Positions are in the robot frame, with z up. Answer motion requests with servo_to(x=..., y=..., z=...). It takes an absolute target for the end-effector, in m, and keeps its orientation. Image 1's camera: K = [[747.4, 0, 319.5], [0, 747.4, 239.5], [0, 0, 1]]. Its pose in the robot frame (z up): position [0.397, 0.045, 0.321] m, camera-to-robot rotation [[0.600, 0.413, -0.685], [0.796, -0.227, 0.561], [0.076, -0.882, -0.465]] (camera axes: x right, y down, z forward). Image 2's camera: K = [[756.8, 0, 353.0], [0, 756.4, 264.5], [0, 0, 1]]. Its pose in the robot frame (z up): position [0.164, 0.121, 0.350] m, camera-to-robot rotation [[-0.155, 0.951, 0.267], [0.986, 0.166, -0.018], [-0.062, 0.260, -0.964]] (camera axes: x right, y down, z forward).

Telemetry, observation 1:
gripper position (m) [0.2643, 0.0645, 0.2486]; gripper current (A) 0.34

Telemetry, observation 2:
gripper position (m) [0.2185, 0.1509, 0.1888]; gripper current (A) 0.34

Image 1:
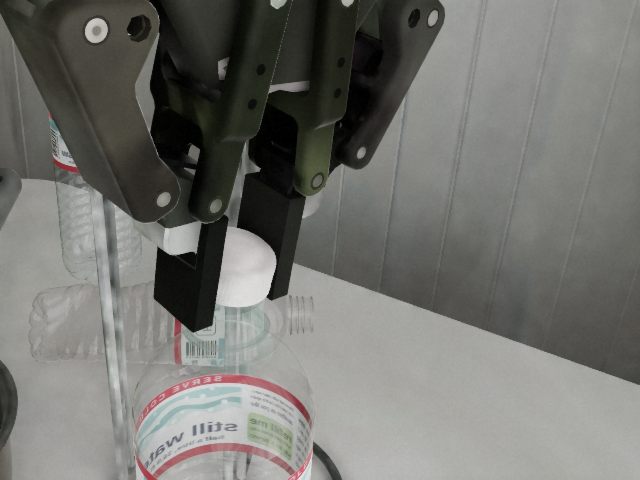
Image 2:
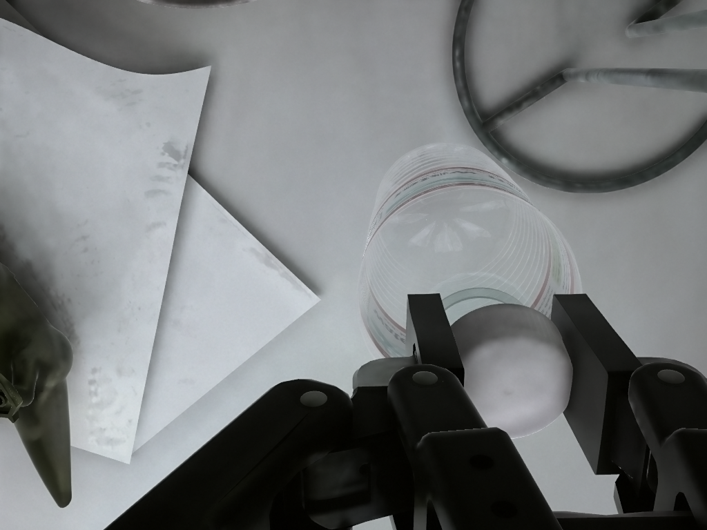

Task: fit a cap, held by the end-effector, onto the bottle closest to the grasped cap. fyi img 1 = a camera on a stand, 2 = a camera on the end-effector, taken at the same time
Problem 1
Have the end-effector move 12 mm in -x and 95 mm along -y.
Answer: servo_to(x=0.2065, y=0.0559, z=0.1888)

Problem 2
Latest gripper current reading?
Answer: 0.34 A

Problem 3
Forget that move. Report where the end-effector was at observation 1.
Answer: [0.2643, 0.0645, 0.2486]

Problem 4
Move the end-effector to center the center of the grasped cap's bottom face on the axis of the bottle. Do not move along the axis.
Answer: servo_to(x=0.2219, y=0.1487, z=0.1888)
